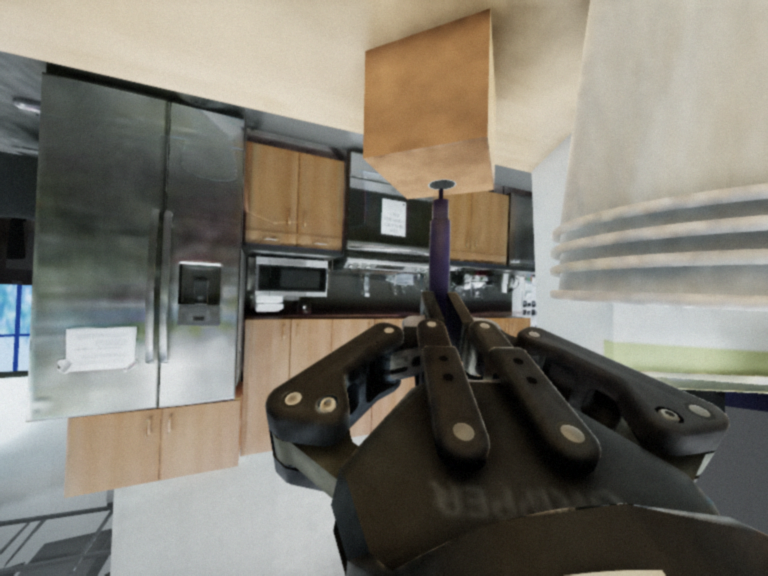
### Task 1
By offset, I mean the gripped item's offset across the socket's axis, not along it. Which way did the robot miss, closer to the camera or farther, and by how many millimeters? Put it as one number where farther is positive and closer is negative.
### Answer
+3 mm
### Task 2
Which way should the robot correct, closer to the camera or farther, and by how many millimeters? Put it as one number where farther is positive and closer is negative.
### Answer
-3 mm
